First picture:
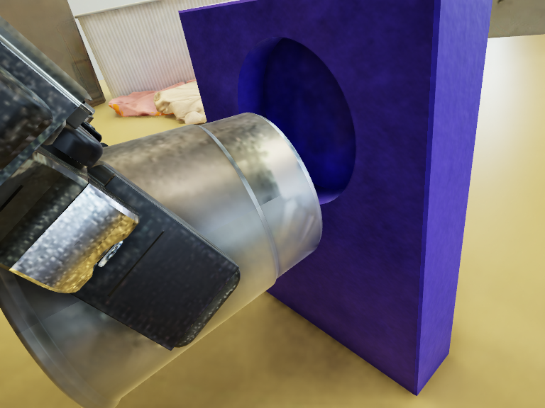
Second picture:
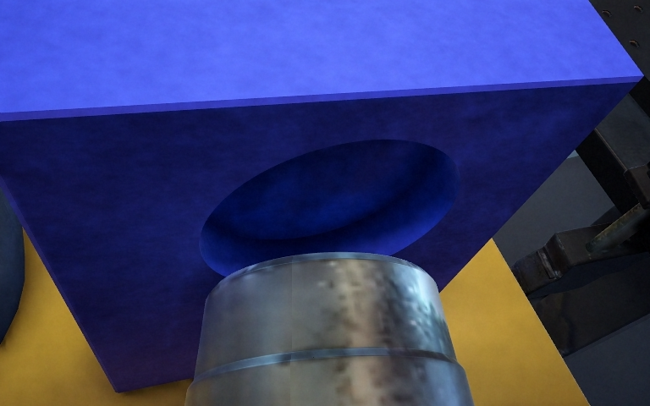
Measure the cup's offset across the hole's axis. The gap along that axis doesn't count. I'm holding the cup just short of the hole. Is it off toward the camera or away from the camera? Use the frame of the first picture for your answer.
It's off away from the camera.

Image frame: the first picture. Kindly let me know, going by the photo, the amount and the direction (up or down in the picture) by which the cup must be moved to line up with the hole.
Up, 14.0 mm

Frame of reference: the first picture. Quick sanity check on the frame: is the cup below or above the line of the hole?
Below

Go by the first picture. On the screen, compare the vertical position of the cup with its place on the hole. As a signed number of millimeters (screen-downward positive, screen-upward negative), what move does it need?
-14.0 mm

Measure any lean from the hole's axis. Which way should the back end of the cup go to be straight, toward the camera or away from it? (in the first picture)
Toward the camera, by 11.0°.
